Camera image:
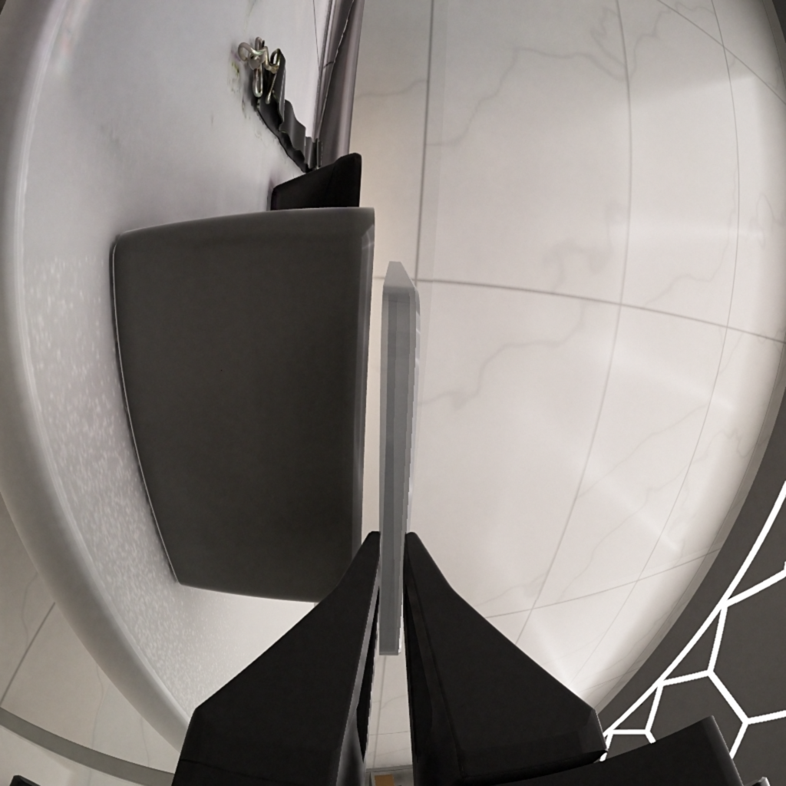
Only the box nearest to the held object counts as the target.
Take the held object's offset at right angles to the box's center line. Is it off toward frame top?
No
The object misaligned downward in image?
Yes
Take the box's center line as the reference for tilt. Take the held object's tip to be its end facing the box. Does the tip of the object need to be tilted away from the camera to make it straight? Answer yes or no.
no
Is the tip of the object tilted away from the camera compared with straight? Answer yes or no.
yes
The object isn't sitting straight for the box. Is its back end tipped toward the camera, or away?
Toward
